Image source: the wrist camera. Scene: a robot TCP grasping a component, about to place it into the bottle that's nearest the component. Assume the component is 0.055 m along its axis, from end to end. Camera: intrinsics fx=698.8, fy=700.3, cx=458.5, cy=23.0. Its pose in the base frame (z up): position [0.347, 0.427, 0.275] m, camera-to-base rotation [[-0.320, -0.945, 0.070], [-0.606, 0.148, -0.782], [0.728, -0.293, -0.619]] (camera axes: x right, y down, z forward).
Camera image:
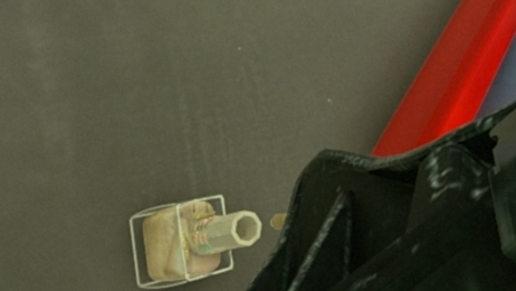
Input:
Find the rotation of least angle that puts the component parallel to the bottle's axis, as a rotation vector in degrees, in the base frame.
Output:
[6, -2, 0]
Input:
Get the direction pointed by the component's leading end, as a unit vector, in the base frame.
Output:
[-0.03, -0.11, -0.99]
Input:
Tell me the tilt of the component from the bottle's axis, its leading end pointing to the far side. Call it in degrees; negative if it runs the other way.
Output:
6
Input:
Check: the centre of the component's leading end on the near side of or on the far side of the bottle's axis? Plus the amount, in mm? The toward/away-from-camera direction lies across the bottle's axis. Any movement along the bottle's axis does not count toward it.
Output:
2 mm to the near side
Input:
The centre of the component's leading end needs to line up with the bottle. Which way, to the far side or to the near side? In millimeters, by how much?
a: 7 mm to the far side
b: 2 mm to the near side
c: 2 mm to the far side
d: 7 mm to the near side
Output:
c
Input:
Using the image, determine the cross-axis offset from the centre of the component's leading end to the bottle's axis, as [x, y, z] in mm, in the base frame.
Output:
[-0.4, -2.0, 0.0]
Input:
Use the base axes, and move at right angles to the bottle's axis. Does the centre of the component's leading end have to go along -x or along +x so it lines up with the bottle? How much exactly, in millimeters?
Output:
0 mm
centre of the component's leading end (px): [273, 222]
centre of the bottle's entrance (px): [246, 228]
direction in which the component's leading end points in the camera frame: [-0.65, 0.30, 0.70]
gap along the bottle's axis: 18 mm
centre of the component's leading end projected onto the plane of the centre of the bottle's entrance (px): [241, 229]
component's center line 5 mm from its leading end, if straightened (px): [282, 220]
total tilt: 6 degrees
